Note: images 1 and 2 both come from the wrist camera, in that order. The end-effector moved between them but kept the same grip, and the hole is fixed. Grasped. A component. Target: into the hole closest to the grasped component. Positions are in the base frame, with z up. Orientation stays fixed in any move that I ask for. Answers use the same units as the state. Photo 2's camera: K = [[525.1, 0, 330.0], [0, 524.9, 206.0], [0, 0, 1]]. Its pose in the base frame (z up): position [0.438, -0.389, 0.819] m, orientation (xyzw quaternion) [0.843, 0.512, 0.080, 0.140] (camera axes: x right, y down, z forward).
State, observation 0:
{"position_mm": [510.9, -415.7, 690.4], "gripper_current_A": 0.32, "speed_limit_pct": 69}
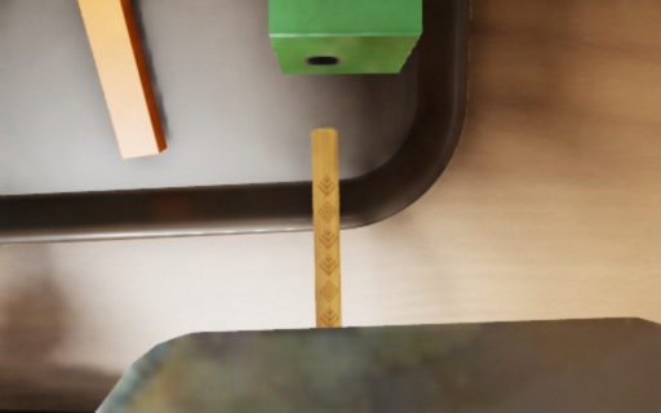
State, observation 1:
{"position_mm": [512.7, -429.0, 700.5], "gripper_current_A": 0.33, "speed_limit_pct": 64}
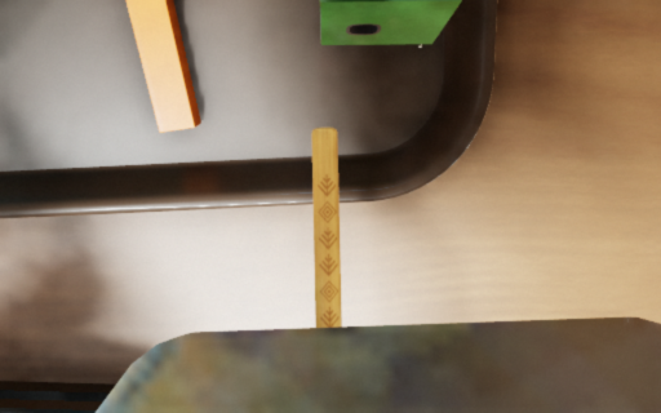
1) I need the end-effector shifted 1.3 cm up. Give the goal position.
[512.7, -429.0, 713.5]

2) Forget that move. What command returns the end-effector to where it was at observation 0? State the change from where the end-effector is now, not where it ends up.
[-1.8, 13.3, -10.1]
